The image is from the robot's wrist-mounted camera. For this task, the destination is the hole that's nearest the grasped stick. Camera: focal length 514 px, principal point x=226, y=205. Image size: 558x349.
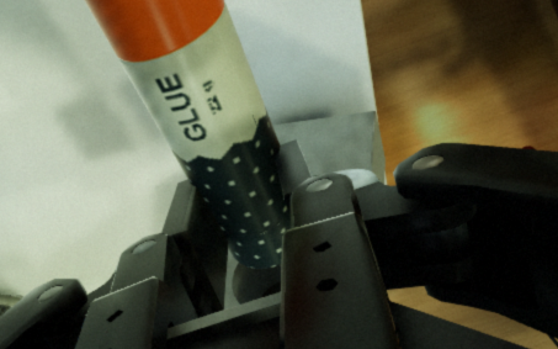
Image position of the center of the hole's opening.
x=274, y=274
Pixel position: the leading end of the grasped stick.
x=269, y=235
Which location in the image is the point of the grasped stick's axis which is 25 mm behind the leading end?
x=241, y=179
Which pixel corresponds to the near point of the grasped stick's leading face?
x=284, y=264
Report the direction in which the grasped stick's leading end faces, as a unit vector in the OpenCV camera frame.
[0.36, 0.65, 0.66]
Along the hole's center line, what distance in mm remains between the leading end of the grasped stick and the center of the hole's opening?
24 mm
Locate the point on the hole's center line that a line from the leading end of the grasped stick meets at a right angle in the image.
x=252, y=231
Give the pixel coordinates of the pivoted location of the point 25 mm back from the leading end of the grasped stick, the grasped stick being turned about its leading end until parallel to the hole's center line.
x=242, y=179
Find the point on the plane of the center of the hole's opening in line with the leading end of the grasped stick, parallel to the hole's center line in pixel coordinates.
x=290, y=279
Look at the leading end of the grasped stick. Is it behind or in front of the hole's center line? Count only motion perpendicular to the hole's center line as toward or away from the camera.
In front
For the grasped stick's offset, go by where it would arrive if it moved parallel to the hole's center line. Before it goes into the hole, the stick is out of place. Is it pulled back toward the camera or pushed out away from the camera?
Pulled back
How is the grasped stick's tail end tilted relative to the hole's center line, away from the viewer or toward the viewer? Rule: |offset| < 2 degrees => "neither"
neither
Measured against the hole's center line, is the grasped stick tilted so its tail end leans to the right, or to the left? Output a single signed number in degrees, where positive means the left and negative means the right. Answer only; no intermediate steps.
1
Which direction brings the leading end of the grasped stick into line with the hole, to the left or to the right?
Left
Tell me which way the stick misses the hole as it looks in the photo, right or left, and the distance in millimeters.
Right, 4 millimeters
